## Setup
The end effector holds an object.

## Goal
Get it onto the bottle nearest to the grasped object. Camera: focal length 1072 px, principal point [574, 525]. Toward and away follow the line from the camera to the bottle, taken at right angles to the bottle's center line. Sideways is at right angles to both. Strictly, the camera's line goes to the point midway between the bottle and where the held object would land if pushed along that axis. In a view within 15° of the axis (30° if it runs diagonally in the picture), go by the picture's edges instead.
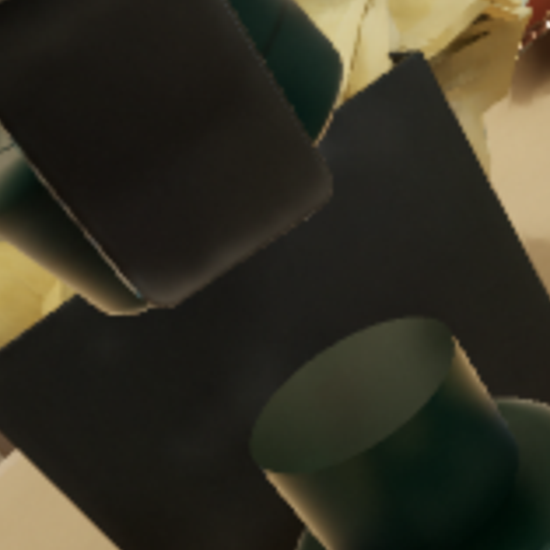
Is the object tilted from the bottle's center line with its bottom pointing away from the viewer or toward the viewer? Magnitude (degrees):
Away, 2°

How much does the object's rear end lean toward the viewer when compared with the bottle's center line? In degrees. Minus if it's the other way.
+2

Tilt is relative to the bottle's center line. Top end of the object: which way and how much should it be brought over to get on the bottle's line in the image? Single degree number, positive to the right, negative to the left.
14°

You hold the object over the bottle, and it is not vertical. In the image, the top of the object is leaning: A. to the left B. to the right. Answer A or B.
A

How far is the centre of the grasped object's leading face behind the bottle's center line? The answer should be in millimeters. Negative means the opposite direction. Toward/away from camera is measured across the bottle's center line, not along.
-1.1

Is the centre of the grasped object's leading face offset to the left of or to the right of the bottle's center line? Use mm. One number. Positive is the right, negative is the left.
+1.5

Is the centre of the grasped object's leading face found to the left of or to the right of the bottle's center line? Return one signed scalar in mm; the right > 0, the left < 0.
+1.5

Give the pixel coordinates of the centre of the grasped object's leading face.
[219, 179]

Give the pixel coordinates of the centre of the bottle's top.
[351, 391]

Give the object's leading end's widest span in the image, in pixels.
350 px

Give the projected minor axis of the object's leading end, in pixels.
106 px

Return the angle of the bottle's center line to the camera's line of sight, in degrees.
64°

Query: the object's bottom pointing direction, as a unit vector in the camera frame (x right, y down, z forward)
[0.57, 0.50, 0.65]

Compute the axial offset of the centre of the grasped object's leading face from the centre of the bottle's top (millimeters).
31.3 mm

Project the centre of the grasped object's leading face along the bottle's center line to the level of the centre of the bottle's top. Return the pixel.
[362, 387]
